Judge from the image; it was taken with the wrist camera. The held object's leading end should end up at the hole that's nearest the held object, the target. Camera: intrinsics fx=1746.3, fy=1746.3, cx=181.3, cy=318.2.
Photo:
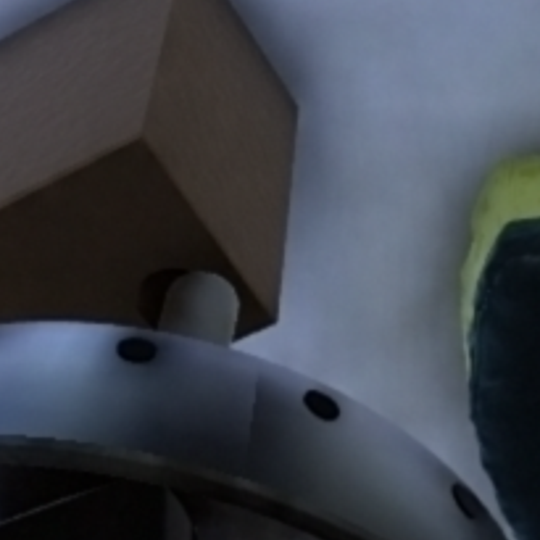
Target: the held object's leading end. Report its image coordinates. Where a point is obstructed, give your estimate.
[204, 293]

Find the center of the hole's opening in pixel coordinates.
[175, 301]

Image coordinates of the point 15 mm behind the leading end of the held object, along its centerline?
[181, 391]

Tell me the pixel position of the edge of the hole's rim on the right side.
[216, 308]

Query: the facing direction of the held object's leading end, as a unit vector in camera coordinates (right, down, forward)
[0.16, -0.67, 0.73]

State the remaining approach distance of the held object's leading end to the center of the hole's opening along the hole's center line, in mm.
2.1 mm

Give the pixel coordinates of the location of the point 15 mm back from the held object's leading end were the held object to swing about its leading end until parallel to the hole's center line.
[190, 380]

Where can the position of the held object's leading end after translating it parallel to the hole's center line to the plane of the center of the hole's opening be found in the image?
[206, 282]

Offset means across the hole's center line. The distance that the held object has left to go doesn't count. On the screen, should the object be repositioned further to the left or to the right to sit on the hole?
It should be repositioned further to the left.

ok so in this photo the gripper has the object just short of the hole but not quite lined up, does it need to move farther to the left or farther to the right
farther to the left

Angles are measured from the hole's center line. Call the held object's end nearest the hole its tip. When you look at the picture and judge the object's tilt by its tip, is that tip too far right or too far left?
The tip is too far right.

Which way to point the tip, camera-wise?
Away from the camera.

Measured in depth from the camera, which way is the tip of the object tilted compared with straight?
Toward the camera

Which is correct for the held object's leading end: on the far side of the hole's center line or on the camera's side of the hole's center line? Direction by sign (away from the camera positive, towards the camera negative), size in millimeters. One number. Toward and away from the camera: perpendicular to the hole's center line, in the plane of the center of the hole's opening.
-3.3

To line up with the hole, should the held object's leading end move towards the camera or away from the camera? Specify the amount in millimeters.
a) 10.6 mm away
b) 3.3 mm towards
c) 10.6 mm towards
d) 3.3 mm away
d
